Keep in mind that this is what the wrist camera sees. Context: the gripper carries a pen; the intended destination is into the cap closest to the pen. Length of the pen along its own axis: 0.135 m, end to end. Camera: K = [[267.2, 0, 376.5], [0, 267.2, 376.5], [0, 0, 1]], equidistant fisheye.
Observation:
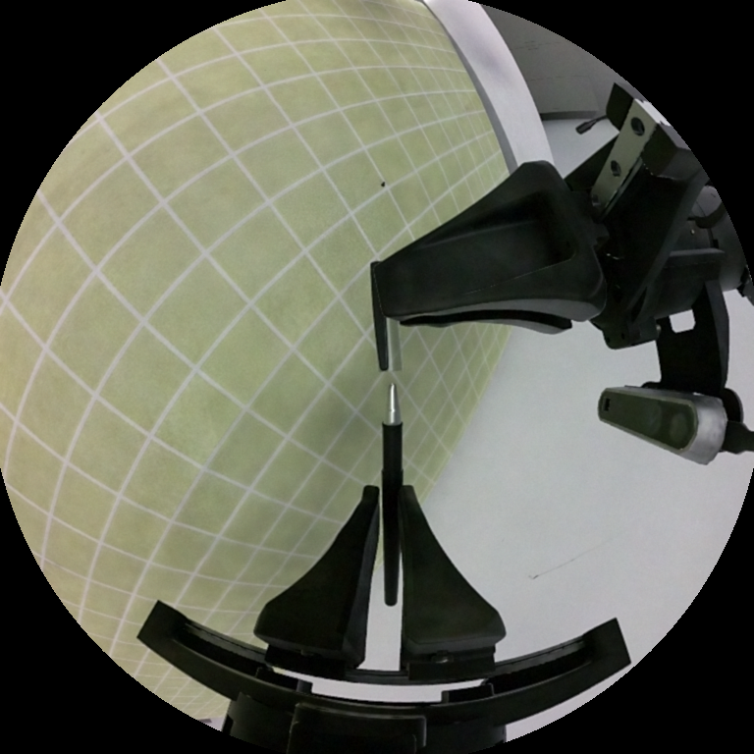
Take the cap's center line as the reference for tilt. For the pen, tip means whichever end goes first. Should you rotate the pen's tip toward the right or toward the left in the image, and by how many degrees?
Toward the left, 4°
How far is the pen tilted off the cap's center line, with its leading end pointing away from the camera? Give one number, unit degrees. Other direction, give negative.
-9
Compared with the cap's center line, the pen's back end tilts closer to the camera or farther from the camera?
Farther
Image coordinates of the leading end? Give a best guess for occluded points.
(392, 384)
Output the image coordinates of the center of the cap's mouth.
(390, 371)
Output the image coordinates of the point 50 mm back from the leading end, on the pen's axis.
(392, 496)
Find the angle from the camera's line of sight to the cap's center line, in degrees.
88°
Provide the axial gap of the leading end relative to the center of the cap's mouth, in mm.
4.8 mm
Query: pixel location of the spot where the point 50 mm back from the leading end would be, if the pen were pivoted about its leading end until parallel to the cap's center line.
(400, 504)
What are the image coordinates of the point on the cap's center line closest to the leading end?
(391, 384)
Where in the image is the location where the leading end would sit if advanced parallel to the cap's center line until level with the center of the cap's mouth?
(391, 371)
